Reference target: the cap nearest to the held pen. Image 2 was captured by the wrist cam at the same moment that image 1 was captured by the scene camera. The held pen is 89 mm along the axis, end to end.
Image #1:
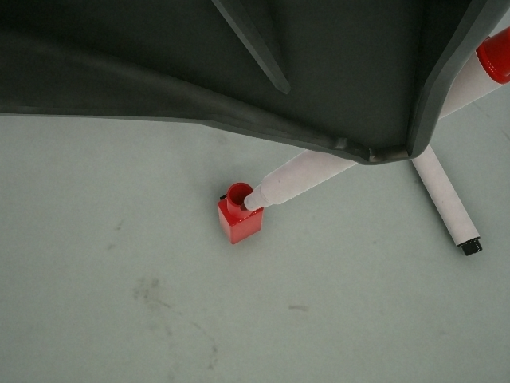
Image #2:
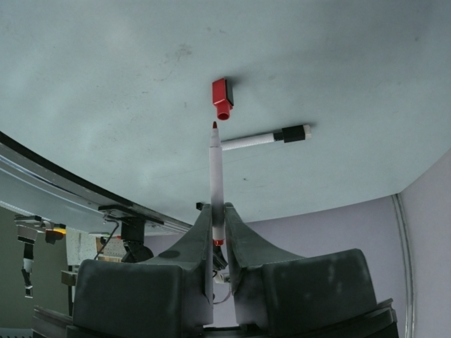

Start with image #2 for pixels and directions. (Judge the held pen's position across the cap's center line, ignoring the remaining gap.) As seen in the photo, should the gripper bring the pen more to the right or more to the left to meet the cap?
It should bring it more to the right.
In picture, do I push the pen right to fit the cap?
Yes
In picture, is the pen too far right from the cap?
No
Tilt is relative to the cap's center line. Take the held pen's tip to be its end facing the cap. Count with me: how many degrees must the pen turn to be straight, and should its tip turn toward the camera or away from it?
30 degrees, away from the camera.
